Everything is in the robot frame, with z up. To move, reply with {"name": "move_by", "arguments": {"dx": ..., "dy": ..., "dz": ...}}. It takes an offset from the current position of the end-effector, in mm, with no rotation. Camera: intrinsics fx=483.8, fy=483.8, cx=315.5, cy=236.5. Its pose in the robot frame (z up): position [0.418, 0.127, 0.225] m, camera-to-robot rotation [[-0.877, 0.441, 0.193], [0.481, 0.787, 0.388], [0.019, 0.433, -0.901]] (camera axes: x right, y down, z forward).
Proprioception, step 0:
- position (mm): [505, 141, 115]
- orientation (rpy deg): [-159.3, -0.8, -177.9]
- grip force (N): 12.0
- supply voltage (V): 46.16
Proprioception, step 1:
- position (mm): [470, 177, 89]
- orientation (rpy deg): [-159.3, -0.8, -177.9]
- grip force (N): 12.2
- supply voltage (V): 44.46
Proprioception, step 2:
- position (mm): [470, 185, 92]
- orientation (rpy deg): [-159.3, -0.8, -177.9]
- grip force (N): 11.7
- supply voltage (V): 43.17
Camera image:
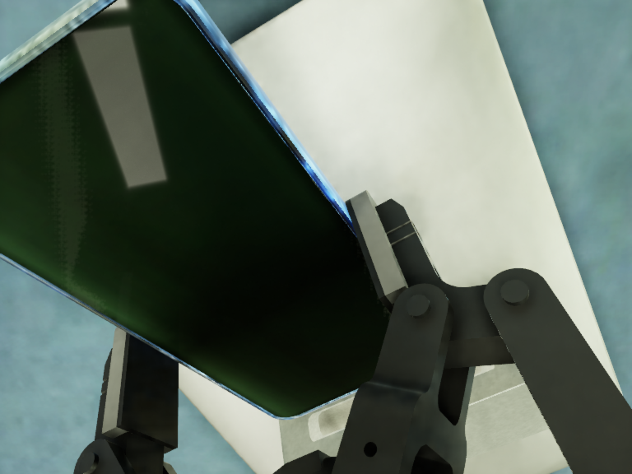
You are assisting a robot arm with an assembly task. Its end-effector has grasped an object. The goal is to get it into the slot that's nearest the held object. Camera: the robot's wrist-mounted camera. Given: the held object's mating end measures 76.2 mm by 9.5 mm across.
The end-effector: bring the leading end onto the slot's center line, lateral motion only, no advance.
{"name": "move_by", "arguments": {"dx": -7, "dy": -1, "dz": -2}}

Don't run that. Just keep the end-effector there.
{"name": "move_by", "arguments": {"dx": 0, "dy": 0, "dz": 0}}

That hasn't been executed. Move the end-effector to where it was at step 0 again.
{"name": "move_by", "arguments": {"dx": 35, "dy": -44, "dz": 23}}
